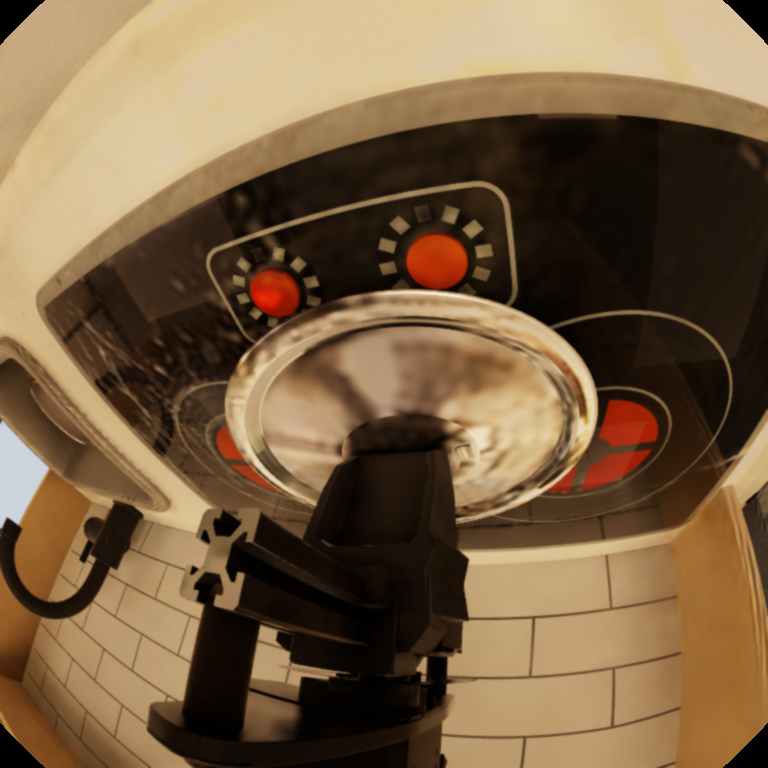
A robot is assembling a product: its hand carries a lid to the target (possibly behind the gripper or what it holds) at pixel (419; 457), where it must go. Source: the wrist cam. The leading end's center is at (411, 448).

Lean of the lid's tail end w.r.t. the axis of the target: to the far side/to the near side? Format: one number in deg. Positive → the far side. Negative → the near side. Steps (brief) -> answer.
Leading end at (411, 448)
10 mm back along its center line: (410, 480)
If it were straight, that would be at (407, 479)
The difference has a component of 0.3 px to the far side
At about 1.94 px/mm, that's 0.3 / 1.94 = 0.2 mm
Its tail end leans asin(0.2 / 10) = 1° that way, so its leading end points to the near side
So: 1
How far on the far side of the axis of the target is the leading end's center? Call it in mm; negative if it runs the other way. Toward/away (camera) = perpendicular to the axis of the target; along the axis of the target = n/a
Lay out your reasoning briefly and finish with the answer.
Leading end at (411, 448), target at (419, 457)
Gap along the axis ≈ 9.4 mm
Pushed straight on, it lands at (414, 421)
Its miss has a component of 35.0 px to the near side
Scale that way ≈ 1.93 px/mm
Offset = 35.0 / 1.93 = 18.1 mm
So: -18.1
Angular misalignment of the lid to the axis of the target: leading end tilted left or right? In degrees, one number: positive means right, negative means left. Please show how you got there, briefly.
Leading end at (411, 448)
10 mm back along its center line: (410, 480)
If it were straight, that would be at (407, 479)
The difference has a component of 3.5 px right
At about 3.93 px/mm, that's 3.5 / 3.93 = 0.9 mm
Its tail end leans asin(0.9 / 10) = 5° that way, so its leading end points left
So: -5
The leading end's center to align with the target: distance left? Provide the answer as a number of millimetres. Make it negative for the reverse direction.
-2.6
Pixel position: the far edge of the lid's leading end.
(404, 511)
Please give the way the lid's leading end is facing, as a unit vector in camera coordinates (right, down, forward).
[0.06, -0.71, 0.70]
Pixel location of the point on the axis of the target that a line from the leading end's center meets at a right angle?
(416, 482)
